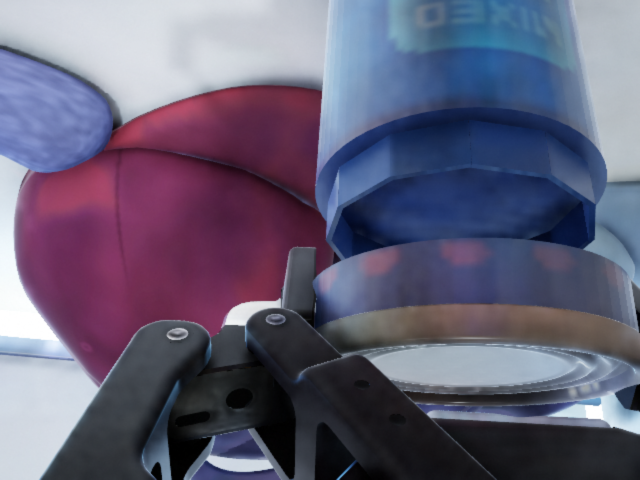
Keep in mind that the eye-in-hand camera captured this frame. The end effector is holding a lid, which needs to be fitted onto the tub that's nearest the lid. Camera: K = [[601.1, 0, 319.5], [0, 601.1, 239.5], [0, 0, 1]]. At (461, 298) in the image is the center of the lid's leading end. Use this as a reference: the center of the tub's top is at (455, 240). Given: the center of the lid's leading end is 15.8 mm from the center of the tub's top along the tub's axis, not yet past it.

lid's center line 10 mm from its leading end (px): (463, 339)
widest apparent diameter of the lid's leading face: 320 px
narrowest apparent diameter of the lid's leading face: 99 px
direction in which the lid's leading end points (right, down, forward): [0.05, -0.92, 0.40]
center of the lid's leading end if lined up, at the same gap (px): (459, 298)
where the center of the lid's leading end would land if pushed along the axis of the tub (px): (458, 240)

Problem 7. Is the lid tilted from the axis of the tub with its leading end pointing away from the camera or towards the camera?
towards
